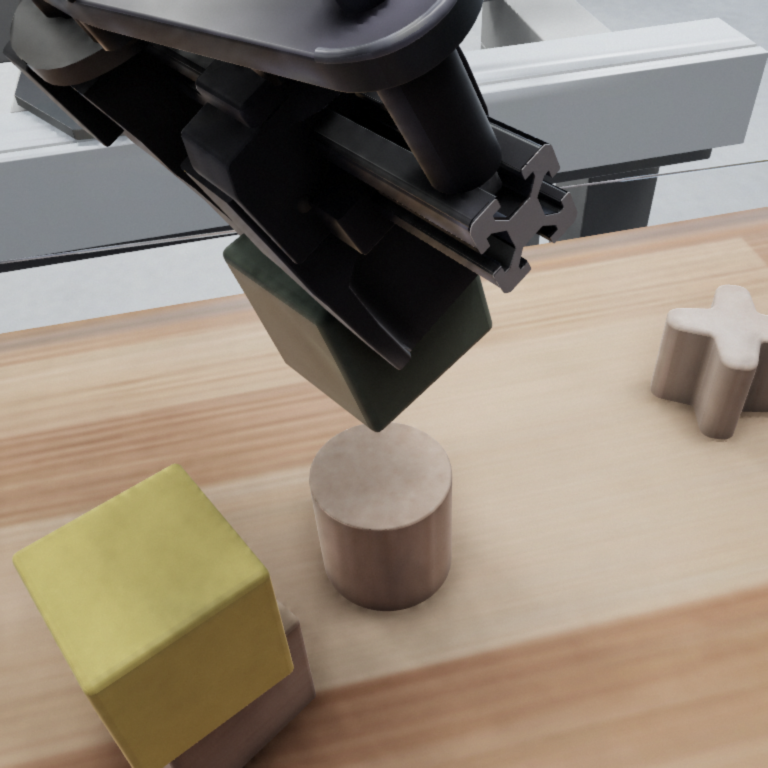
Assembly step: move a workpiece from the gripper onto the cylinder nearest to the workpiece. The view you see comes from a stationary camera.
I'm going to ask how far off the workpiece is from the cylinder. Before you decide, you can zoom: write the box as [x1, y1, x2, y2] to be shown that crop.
[150, 180, 610, 640]
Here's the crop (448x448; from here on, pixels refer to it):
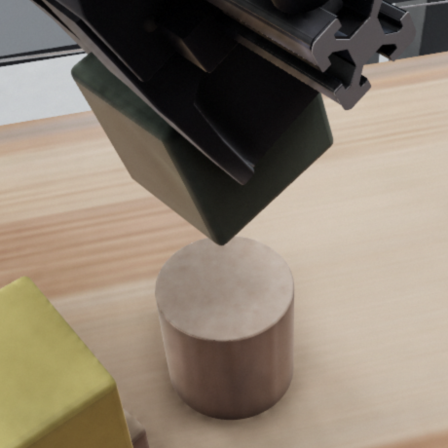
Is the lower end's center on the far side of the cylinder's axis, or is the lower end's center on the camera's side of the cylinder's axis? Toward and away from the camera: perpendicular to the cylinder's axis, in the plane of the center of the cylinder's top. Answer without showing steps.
Far side
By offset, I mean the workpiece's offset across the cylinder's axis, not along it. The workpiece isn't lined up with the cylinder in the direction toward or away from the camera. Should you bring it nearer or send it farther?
Nearer
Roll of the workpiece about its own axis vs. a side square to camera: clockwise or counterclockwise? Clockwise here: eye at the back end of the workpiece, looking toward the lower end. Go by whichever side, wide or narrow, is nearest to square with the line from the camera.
Counterclockwise
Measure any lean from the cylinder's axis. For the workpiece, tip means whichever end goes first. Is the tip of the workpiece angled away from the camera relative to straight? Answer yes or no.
yes
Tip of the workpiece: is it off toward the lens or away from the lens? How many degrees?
Away from the lens, 8°
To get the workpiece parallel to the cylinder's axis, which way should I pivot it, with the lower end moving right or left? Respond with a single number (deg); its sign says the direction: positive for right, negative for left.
-14
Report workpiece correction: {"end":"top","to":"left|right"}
{"end":"top","to":"right"}
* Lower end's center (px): (230, 160)
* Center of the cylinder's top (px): (224, 284)
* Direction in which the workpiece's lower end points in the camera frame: [0.28, 0.59, 0.76]
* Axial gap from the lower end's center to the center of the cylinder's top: 31.7 mm
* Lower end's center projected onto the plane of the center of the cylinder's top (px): (237, 277)
